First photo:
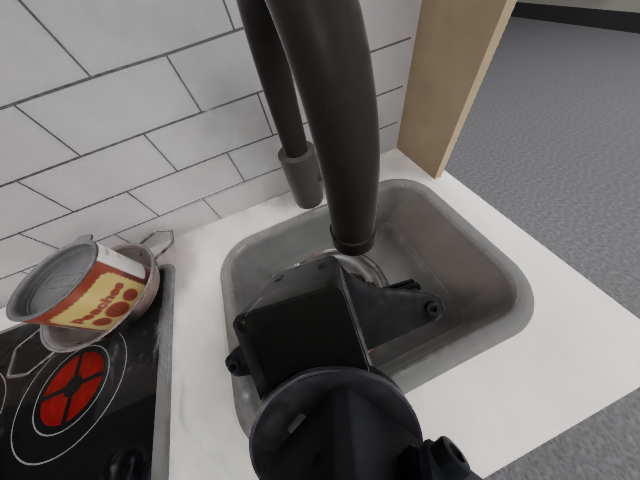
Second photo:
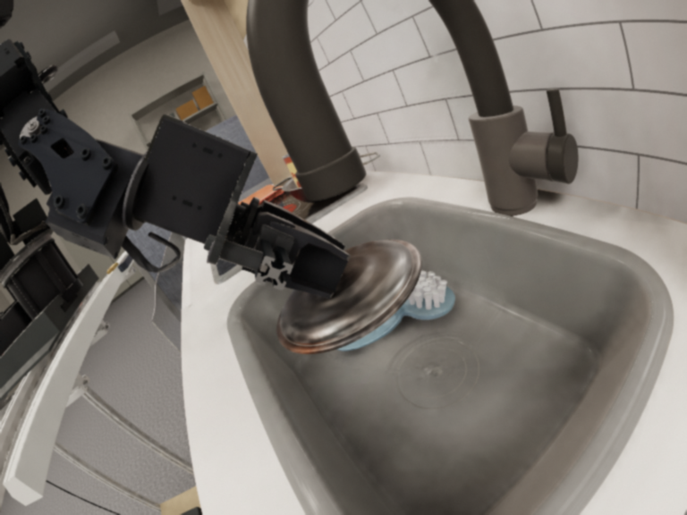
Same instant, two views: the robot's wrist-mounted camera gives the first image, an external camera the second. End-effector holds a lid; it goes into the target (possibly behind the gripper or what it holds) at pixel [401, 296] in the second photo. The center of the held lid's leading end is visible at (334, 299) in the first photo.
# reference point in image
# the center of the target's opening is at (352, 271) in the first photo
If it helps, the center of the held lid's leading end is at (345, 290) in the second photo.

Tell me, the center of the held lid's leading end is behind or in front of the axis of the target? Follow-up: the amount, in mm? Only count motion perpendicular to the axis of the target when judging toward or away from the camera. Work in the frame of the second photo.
18 mm behind
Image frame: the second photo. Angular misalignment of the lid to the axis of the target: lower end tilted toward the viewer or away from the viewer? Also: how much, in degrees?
5 degrees toward
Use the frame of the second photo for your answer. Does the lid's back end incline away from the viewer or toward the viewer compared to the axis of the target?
Away
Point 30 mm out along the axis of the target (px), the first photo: (351, 255)
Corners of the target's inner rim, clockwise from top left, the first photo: (226, 251), (404, 175), (539, 299), (256, 447)
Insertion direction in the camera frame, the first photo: [0.16, 0.54, 0.83]
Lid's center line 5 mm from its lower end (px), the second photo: (340, 283)
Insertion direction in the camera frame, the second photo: [0.39, 0.79, 0.47]
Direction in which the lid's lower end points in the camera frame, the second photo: [0.49, 0.78, 0.38]
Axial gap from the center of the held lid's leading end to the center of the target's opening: 6 mm
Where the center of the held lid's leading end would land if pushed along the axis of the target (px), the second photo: (349, 298)
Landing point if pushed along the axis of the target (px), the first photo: (335, 301)
